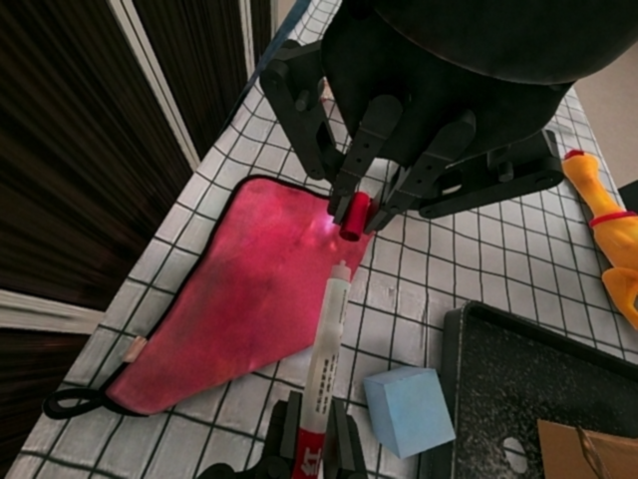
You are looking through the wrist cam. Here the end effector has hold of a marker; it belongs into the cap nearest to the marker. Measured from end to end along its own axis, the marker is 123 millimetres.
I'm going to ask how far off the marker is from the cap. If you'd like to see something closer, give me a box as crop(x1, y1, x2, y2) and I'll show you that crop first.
crop(260, 210, 410, 360)
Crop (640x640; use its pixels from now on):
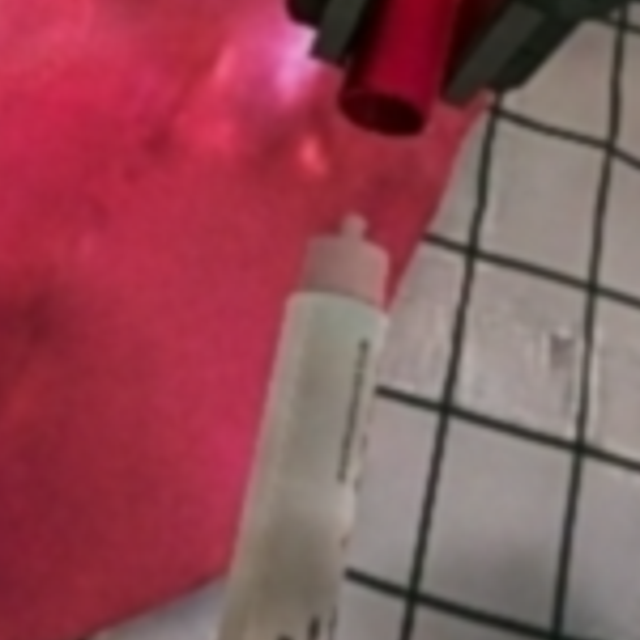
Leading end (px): (355, 214)
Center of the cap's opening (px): (382, 114)
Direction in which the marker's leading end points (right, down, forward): [0.22, -0.89, 0.41]
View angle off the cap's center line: 62°
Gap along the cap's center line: 19.0 mm
